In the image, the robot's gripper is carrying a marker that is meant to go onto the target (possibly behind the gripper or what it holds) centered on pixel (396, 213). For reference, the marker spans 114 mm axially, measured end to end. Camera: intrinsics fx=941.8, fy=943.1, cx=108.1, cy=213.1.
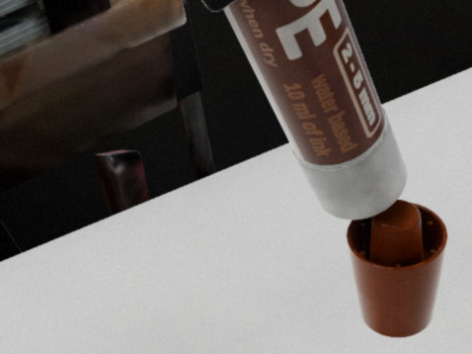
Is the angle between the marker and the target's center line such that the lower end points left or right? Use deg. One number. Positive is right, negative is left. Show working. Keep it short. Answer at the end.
Lower end at [360, 182]
30 mm back along its center line: [316, 80]
If it were straight, that would be at [355, 55]
The difference has a component of 39.4 px left
At about 5.96 px/mm, that's 39.4 / 5.96 = 6.6 mm
Its back end leans asin(6.6 / 30) = 13° that way, so its lower end points right
Final answer: 13

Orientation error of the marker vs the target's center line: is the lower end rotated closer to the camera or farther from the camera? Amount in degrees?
Farther, 10°

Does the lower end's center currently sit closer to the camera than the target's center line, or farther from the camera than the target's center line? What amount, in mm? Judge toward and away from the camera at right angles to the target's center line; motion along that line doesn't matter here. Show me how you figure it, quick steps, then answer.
Lower end at [360, 182], target at [396, 213]
Gap along the axis ≈ 2.4 mm
Pushed straight on, it lands at [360, 191]
Its miss has a component of 22.3 px farther from the camera
Scale that way ≈ 3.59 px/mm
Offset = 22.3 / 3.59 = 6.2 mm
Final answer: Farther, 6.2 mm

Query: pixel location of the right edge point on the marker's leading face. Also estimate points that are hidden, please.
[407, 175]

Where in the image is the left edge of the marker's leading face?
[315, 190]

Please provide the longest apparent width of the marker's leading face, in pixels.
95 px

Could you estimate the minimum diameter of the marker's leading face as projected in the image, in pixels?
71 px

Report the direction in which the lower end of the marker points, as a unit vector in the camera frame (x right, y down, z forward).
[0.44, 0.57, 0.70]

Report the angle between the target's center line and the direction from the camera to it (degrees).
46°

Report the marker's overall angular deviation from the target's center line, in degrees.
16°
